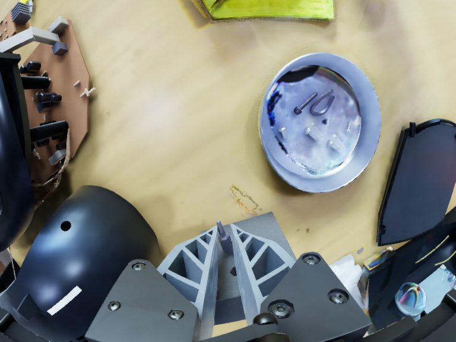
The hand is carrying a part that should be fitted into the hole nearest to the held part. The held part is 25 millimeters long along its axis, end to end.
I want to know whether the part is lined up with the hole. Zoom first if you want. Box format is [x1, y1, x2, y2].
[170, 180, 270, 280]
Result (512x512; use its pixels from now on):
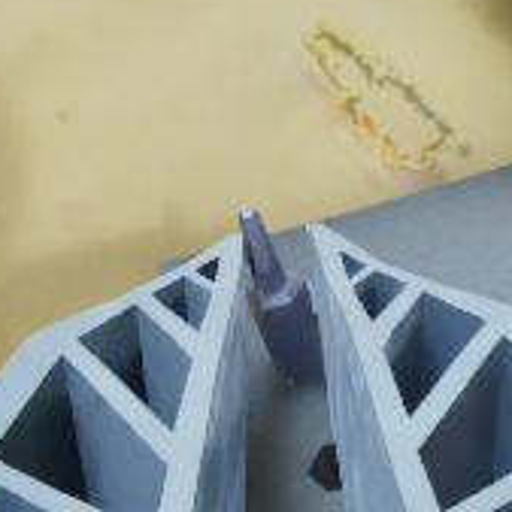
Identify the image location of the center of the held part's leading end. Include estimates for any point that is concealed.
[308, 367]
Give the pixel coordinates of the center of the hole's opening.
[343, 464]
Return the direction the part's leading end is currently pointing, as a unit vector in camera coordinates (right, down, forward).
[0.30, 0.89, 0.33]
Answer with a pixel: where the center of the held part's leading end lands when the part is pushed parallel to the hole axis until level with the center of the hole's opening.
[309, 371]
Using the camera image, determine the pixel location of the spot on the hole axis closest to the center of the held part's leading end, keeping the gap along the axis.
[342, 460]
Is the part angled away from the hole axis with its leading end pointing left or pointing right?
Right
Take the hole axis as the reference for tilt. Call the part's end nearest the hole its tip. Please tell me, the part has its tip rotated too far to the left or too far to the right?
Too far to the right.
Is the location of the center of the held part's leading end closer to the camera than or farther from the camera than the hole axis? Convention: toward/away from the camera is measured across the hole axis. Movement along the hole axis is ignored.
Farther
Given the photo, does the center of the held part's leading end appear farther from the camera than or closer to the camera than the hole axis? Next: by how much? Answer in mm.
Farther, 17 mm
